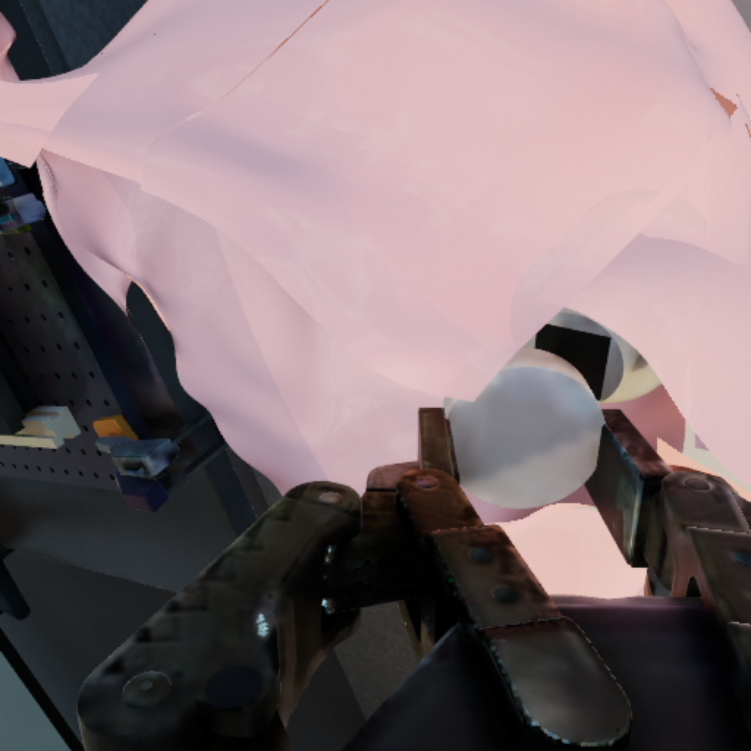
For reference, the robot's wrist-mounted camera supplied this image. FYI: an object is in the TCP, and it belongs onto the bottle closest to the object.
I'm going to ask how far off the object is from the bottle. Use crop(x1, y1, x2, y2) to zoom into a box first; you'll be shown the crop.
crop(370, 270, 640, 540)
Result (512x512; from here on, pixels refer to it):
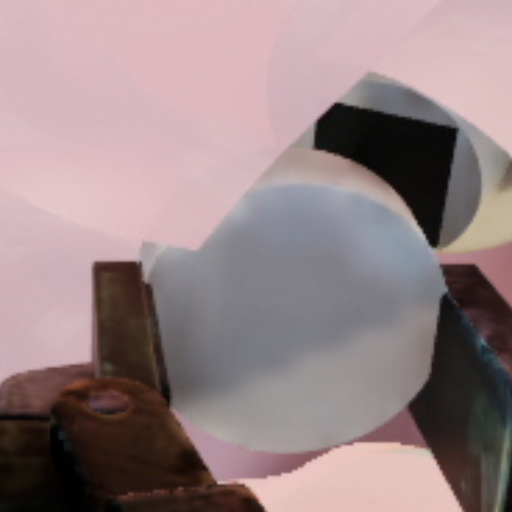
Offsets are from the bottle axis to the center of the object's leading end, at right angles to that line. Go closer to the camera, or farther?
Closer.
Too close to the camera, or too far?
Too far.
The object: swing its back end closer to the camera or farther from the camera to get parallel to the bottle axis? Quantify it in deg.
19° farther
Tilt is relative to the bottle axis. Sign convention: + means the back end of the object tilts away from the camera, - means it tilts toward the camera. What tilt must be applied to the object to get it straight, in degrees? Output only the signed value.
+19
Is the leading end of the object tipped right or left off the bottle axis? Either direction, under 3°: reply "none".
Left
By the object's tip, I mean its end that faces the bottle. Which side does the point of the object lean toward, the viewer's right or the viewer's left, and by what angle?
The viewer's left, 21°
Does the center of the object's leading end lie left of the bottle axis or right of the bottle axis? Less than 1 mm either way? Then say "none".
Left
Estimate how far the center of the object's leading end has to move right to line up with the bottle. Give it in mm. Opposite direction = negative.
3
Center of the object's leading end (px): (279, 281)
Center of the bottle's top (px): (377, 174)
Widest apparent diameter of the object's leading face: 293 px
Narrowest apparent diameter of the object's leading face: 255 px
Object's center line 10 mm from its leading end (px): (289, 317)
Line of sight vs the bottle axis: 32°
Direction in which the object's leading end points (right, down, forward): [0.08, -0.39, 0.92]
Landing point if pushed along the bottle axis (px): (353, 174)
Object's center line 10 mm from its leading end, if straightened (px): (252, 321)
